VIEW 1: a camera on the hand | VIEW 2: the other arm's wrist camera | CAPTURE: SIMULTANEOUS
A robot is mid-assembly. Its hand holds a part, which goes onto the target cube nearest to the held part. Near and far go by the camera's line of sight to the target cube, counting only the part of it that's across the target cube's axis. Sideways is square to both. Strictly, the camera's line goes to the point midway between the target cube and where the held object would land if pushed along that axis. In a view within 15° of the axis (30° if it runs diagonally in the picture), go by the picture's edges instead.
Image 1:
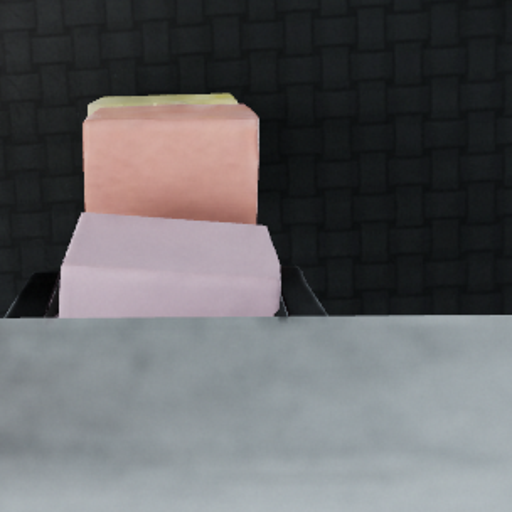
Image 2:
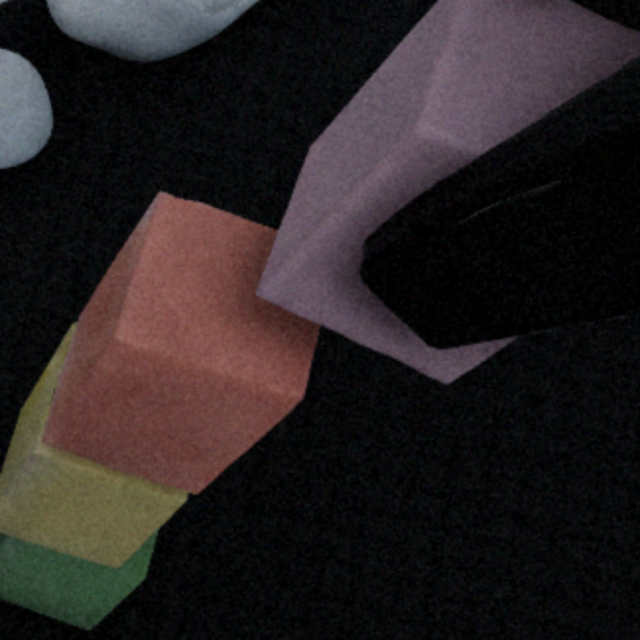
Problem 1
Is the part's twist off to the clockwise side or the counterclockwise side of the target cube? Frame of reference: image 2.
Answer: clockwise

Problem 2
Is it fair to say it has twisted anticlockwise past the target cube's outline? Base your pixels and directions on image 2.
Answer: No

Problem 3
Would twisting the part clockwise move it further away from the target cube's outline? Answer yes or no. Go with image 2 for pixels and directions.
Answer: Yes

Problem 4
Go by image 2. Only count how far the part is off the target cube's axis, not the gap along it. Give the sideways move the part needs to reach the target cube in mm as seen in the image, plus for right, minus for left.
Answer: -16 mm

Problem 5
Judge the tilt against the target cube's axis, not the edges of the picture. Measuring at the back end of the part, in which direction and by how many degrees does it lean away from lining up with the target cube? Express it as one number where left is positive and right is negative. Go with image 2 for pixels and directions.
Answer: -3°

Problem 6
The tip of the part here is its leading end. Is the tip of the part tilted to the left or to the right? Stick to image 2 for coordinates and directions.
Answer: The tip is tilted to the left.
